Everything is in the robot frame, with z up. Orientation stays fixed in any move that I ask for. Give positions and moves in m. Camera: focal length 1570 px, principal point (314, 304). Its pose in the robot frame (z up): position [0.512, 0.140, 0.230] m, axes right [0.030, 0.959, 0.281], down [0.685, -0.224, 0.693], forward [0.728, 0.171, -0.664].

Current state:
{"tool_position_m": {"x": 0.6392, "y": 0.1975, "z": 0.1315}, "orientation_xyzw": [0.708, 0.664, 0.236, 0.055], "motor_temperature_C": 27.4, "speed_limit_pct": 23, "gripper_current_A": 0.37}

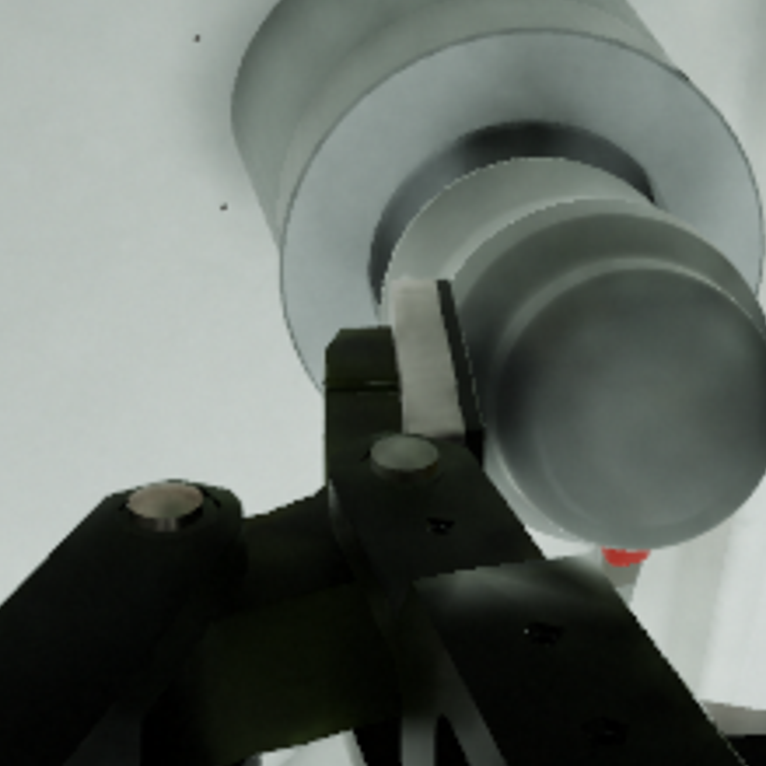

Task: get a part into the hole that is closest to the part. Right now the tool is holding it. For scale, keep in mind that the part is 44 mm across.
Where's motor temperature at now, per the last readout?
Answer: 27.4 C

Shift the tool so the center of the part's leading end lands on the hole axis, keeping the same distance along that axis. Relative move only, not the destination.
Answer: {"x": 0.0031, "y": 0.0016, "z": 0.0018}
